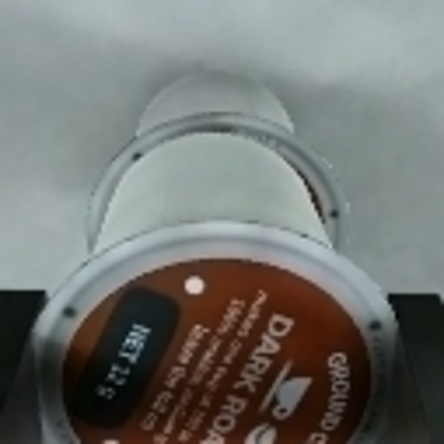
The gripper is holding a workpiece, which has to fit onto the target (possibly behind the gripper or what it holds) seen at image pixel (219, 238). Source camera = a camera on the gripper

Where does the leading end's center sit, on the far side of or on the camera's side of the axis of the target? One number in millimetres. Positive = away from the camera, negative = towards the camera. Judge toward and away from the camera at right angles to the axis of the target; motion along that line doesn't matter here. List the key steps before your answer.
Leading end at (211, 224), target at (219, 238)
Gap along the axis ≈ 5.2 mm
Pushed straight on, it lands at (210, 210)
Its miss has a component of 27.8 px towards the camera
Scale that way ≈ 4.6 px/mm
Offset = 27.8 / 4.6 = 6.0 mm
So: -6.0
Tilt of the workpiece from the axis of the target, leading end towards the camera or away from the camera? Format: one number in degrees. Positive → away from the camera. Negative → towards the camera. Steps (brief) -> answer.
If it were straight, the workpiece would be seen about 30° from end-on
It's seen about 29° from end-on
Its rear end leans 30 - 29 = 1° towards the camera, so its leading end points away from the camera
So: 1
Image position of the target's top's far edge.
(221, 331)
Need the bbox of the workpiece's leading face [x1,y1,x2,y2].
[108, 130, 311, 308]
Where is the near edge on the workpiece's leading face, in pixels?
(208, 130)
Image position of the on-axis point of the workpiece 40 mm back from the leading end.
(216, 366)
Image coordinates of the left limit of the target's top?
(104, 242)
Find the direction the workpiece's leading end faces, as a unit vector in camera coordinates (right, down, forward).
[-0.05, -0.43, 0.90]
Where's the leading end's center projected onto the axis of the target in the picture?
(219, 252)
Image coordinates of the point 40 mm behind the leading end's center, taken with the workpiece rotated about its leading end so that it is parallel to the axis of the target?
(214, 368)
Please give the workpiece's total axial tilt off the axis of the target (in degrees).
1°
